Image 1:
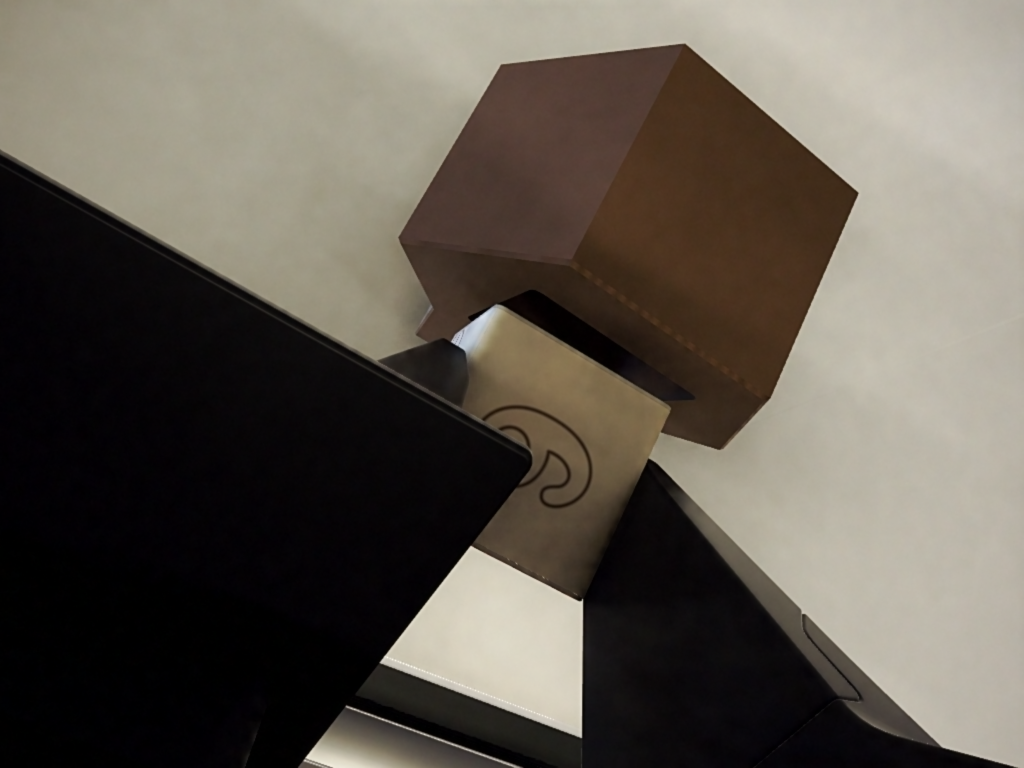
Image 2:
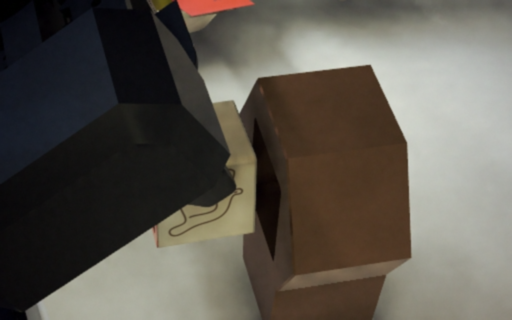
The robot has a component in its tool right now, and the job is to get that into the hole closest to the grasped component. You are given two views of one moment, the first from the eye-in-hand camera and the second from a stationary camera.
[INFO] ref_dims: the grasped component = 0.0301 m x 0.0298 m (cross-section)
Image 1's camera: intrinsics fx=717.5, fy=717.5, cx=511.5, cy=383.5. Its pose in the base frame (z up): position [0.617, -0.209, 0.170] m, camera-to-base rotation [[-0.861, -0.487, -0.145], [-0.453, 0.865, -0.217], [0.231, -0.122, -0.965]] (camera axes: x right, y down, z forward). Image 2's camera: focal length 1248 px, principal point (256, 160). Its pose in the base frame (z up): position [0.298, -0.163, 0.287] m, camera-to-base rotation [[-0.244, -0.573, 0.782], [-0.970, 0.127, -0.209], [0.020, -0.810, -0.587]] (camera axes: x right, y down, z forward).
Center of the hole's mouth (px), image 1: (572, 355)
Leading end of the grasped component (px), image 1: (553, 367)
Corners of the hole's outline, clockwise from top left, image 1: (465, 317), (534, 288), (700, 399), (600, 403)
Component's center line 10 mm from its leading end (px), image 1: (525, 423)
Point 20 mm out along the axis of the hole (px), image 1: (520, 458)
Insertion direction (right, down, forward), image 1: [0.45, -0.86, 0.22]
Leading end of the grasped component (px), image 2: (244, 165)
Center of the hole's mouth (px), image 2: (264, 189)
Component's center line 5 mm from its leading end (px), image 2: (228, 168)
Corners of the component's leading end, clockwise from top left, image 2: (233, 98), (257, 157), (255, 234), (232, 173)
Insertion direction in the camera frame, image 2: [0.97, -0.13, 0.21]
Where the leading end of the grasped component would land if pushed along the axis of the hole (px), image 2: (262, 163)
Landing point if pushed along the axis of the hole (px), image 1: (569, 337)
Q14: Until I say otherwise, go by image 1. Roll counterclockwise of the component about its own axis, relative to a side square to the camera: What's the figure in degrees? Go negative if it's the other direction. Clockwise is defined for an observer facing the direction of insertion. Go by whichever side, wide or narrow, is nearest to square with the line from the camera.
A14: -14
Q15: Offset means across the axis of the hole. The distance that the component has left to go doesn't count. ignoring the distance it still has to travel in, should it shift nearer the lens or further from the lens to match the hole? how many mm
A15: further from the lens, 8 mm
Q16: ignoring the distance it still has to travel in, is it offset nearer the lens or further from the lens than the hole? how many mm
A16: nearer the lens, 8 mm
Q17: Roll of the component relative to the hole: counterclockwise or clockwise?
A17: Counterclockwise
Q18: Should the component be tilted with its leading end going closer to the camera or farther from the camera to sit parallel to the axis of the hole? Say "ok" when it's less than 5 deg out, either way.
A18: ok
